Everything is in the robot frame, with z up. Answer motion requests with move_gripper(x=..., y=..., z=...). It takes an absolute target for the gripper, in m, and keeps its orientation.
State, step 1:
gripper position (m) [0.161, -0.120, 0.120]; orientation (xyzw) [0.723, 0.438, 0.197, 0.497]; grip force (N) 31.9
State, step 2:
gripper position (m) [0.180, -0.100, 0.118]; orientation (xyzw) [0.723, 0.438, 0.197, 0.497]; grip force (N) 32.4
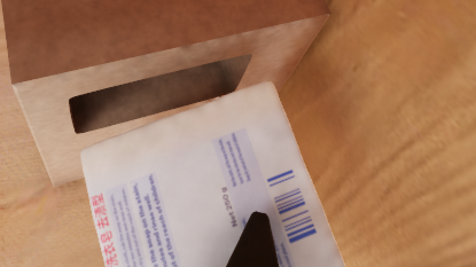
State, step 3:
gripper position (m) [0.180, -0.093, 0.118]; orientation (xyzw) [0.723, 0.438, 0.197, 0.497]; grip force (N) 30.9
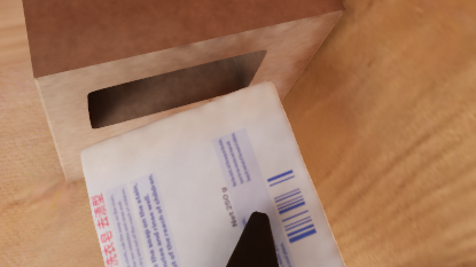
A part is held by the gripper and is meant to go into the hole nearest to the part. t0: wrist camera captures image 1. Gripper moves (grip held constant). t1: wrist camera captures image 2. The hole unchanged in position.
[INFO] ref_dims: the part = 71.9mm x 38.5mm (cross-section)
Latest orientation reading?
[0.723, 0.438, 0.197, 0.497]
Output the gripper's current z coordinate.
0.118
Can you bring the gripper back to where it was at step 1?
move_gripper(x=0.161, y=-0.120, z=0.120)
